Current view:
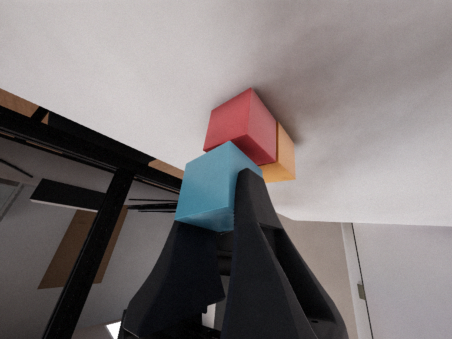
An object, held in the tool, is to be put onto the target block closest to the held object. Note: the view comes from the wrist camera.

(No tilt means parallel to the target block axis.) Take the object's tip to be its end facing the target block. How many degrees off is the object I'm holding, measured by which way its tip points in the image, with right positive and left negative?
-5°
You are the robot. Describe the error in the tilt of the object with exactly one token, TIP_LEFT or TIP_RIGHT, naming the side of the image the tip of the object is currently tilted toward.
TIP_LEFT
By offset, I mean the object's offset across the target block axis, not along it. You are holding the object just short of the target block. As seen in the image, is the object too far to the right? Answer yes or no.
No
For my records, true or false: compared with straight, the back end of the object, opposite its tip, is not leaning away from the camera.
True
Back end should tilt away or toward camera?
away
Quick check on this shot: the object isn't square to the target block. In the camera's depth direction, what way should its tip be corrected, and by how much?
Toward the camera, 9°
